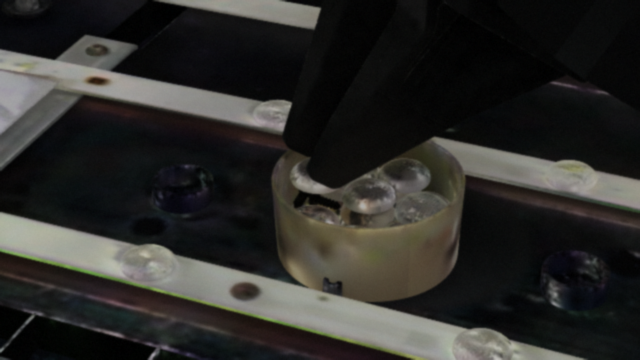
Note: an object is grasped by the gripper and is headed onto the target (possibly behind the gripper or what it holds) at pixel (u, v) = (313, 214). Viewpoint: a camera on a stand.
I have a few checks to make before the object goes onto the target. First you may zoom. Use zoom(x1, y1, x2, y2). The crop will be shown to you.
zoom(270, 140, 380, 250)
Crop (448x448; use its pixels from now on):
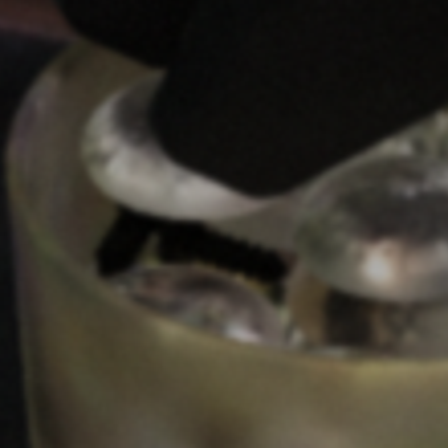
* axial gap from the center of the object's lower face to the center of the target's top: 10.6 mm
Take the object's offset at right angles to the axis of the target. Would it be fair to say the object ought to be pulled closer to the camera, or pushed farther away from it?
pulled
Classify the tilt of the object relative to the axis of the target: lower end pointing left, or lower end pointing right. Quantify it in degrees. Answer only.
0°
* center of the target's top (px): [176, 302]
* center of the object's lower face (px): [196, 159]
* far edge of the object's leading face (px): [197, 98]
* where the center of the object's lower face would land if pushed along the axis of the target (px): [194, 288]
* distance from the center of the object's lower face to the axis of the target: 2.1 mm
